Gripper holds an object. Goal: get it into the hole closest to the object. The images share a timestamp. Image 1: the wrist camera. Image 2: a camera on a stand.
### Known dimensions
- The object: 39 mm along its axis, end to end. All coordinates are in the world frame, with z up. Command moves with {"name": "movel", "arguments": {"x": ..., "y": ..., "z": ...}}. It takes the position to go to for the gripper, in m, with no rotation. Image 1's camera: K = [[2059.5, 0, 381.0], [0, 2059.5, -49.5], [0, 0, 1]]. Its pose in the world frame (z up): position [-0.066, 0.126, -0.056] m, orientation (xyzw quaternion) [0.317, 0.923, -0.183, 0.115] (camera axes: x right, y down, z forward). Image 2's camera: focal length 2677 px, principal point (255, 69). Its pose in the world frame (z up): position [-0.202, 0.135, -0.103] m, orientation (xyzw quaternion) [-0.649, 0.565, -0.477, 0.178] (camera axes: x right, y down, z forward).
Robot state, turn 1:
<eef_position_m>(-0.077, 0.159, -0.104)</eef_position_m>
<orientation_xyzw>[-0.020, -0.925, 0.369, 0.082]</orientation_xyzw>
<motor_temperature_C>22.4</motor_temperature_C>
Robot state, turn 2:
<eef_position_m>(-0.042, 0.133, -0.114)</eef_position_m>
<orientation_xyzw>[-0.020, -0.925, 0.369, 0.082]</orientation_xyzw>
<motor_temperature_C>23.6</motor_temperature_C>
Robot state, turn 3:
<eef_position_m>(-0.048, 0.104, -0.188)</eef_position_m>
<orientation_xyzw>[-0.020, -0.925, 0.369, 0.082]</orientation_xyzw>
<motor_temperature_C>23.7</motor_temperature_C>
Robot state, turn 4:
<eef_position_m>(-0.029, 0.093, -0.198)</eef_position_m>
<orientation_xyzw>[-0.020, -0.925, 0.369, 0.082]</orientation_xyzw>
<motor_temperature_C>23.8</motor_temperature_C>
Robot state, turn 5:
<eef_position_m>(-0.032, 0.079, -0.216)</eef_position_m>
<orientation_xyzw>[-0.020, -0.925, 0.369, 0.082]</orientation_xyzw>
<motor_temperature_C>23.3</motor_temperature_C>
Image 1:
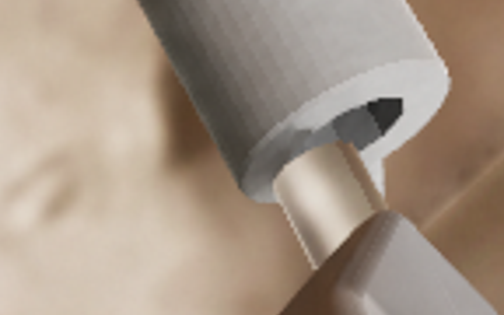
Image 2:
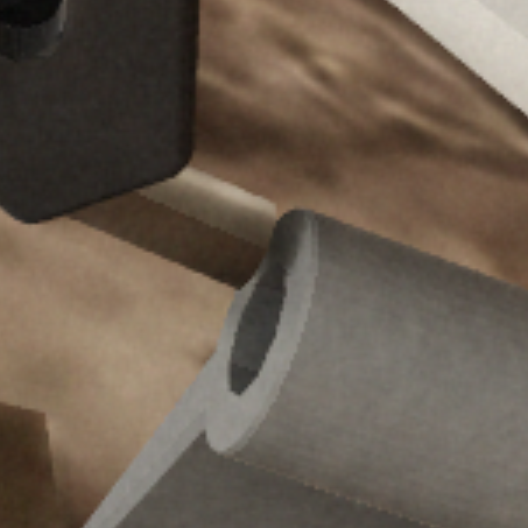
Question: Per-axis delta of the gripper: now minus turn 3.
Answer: (0.016, -0.025, -0.028)

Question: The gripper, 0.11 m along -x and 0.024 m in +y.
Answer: {"name": "movel", "arguments": {"x": -0.142, "y": 0.103, "z": -0.216}}
